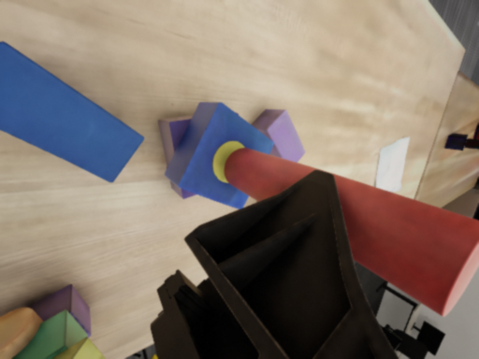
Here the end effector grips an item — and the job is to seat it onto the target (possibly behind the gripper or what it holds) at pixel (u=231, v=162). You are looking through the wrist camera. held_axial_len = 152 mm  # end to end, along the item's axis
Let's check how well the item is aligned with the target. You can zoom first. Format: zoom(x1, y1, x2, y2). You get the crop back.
zoom(209, 60, 479, 330)
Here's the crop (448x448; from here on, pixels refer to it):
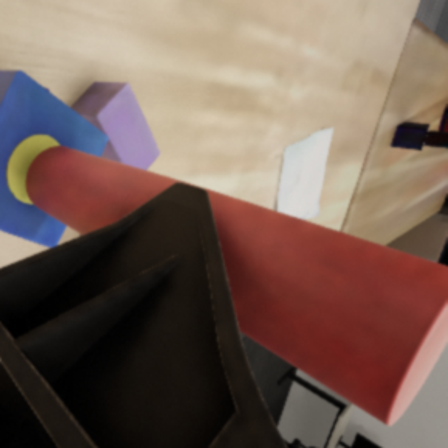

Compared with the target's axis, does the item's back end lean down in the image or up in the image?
down

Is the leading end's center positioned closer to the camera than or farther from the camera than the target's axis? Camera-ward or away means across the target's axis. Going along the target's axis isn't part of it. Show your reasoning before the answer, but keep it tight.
Leading end at [55, 178], target at [38, 170]
Gap along the axis ≈ 3.1 mm
Pushed straight on, it lands at [52, 177]
Its miss has a component of 15.4 px farther from the camera
Scale that way ≈ 1.44 px/mm
Offset = 15.4 / 1.44 = 10.7 mm
Final answer: farther

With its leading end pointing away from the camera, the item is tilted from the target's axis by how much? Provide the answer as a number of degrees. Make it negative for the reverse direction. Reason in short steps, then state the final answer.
Leading end at [55, 178]
50 mm back along its center line: [115, 206]
If it were straight, that would be at [120, 205]
The difference has a component of 3.9 px closer to the camera
At about 1.46 px/mm, that's 3.9 / 1.46 = 2.7 mm
Its back end leans asin(2.7 / 50) = 3° that way, so its leading end points farther from the camera
Final answer: 3
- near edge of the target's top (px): [9, 158]
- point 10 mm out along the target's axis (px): [48, 174]
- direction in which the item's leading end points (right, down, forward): [-0.52, -0.29, 0.80]
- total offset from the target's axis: 10.8 mm
